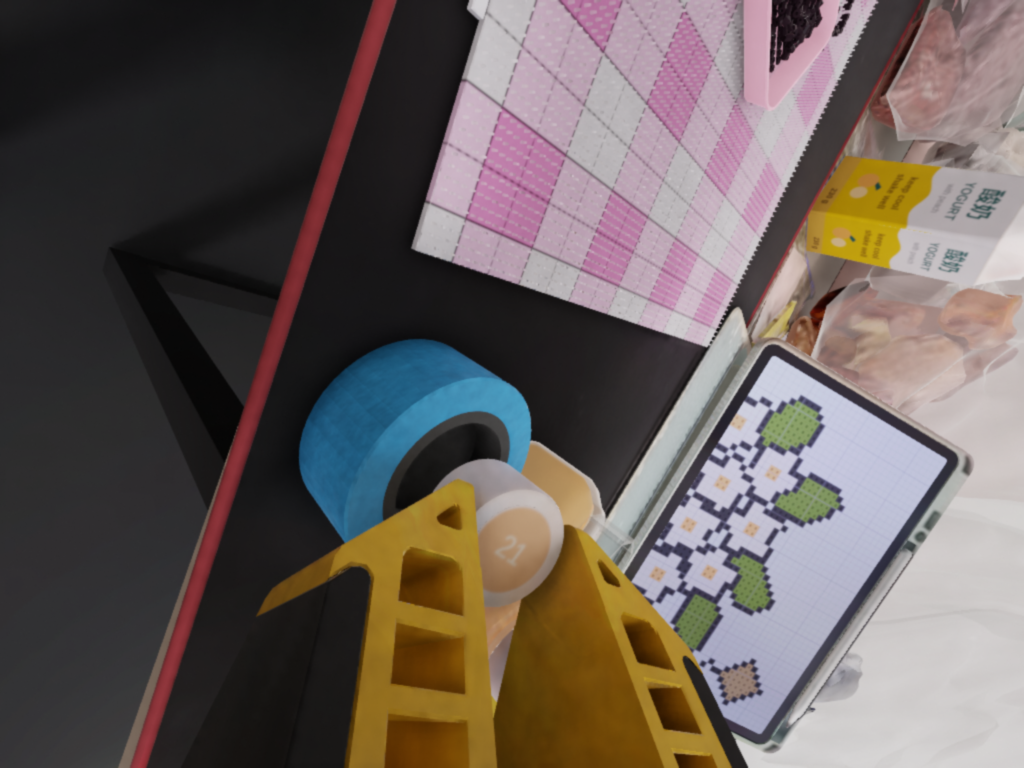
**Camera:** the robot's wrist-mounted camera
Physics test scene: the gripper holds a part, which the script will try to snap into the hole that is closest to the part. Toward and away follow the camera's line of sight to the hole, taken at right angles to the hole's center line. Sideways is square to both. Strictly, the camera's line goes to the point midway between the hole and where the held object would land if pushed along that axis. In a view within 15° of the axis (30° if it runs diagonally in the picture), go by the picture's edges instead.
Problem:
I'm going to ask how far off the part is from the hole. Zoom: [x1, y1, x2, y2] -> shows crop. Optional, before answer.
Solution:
[350, 380, 570, 600]
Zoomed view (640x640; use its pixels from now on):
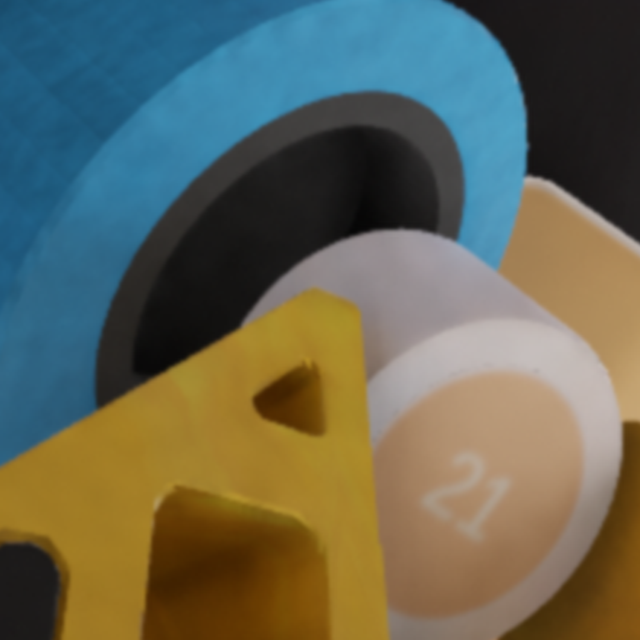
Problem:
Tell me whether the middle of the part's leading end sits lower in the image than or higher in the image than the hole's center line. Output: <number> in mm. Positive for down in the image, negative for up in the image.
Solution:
1.6
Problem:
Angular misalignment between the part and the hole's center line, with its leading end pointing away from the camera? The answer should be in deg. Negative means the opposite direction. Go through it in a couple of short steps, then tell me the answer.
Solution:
If it were straight, the part would be seen about 58° from end-on
It's seen about 36° from end-on
Its back end leans 58 - 36 = 22° closer to the camera, so its leading end points farther from the camera
Answer: 22
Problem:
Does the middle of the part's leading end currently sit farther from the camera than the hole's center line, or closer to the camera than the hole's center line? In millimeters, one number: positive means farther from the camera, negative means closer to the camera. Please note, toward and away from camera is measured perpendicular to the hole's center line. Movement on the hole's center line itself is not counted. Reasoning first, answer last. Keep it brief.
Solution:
Leading end at (370, 382), hole at (298, 289)
Gap along the axis ≈ 10.6 mm
Pushed straight in, it lands at (298, 314)
Its miss has a component of 16.8 px farther from the camera
Scale that way ≈ 6.44 px/mm
Offset = 16.8 / 6.44 = 2.6 mm
Answer: 2.6
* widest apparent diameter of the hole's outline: 383 px
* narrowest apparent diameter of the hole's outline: 222 px
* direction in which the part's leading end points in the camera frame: [-0.47, -0.20, 0.86]
